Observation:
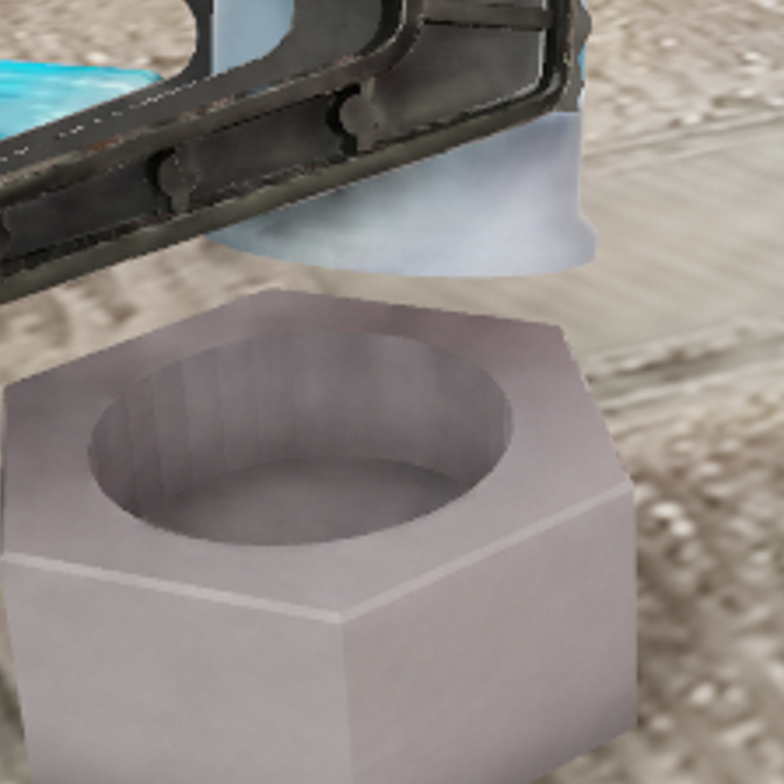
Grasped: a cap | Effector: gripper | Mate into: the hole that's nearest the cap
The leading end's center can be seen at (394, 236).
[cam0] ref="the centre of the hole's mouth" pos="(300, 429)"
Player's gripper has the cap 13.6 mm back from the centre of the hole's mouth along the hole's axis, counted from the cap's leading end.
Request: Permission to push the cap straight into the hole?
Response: No. Swing the cap's rear end 8° left and 14° closer to the camera, pivoting on its leading end. Move the cap 8.7 mm left and 6.7 mm closer to the camera. Then push it straight in.
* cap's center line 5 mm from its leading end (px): (399, 175)
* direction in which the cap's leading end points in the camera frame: [-0.07, 0.97, 0.23]
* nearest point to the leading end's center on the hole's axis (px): (288, 278)
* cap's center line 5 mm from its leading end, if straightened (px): (390, 179)
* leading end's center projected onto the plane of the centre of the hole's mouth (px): (402, 384)
